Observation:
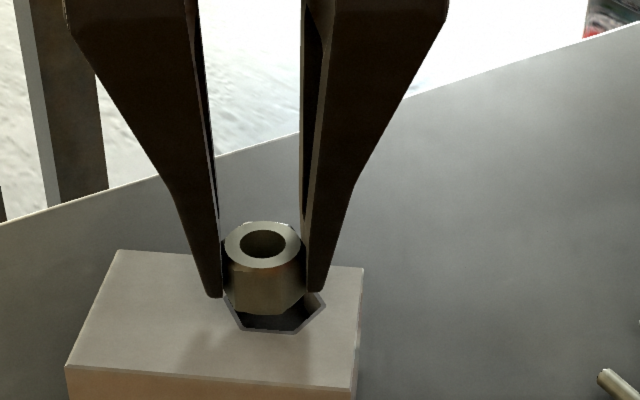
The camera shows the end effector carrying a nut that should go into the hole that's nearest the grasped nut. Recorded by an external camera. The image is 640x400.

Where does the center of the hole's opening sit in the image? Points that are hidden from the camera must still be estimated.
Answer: (274, 301)
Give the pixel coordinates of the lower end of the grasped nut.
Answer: (264, 290)
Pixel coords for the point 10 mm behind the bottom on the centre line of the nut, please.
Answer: (263, 255)
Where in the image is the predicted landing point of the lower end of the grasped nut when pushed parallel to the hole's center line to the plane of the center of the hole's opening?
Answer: (264, 305)
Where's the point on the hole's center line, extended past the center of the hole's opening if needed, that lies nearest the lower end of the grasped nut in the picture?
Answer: (274, 286)
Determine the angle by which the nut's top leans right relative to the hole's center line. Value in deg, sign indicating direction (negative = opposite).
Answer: -0.5
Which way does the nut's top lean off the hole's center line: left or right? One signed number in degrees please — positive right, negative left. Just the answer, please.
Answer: -0.5
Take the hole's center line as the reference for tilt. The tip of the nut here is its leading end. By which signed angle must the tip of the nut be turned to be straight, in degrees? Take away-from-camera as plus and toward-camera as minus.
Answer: -1.6°
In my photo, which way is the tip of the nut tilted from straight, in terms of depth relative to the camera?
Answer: Away from the camera
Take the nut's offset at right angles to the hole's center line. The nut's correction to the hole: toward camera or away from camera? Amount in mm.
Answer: Away from camera, 1 mm.
